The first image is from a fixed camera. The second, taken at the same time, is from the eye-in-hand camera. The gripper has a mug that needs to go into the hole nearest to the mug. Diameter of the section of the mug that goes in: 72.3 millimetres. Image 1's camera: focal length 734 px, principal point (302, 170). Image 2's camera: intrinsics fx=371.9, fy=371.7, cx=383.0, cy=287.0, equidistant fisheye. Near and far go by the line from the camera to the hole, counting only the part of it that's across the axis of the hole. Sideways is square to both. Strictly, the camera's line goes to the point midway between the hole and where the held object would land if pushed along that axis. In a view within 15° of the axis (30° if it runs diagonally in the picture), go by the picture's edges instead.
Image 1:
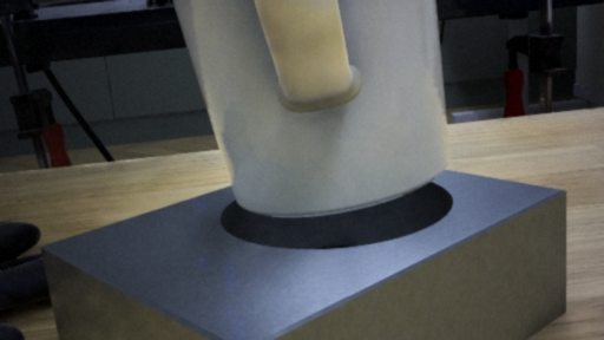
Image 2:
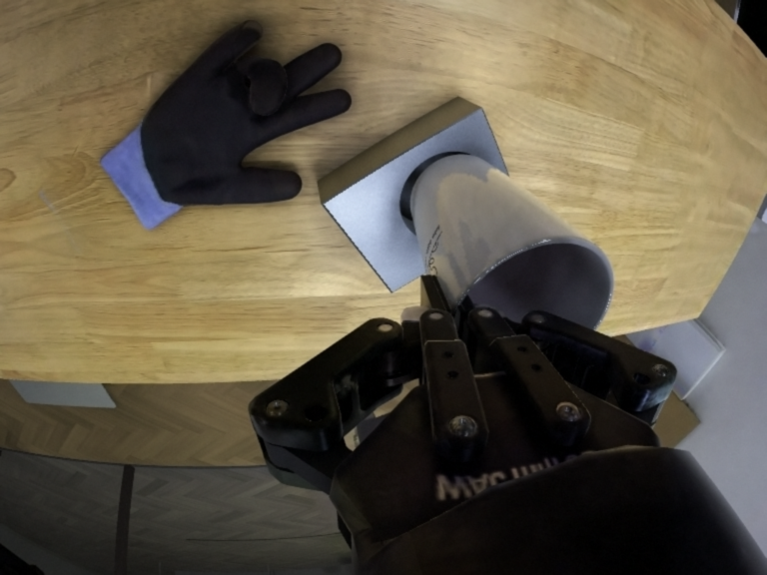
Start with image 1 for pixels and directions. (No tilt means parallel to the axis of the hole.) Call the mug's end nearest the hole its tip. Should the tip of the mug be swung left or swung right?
It should be swung left.
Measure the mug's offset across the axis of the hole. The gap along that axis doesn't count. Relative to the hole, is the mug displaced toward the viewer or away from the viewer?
Away from the viewer
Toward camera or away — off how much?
3.5 mm away from the camera.
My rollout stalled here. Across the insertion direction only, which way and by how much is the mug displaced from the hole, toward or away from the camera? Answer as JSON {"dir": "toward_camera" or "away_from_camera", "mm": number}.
{"dir": "away_from_camera", "mm": 3.5}
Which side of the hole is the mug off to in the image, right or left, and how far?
Right, 2.9 mm
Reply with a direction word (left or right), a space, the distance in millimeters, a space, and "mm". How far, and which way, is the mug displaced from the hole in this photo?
right 2.9 mm
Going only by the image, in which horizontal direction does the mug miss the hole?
Rightward
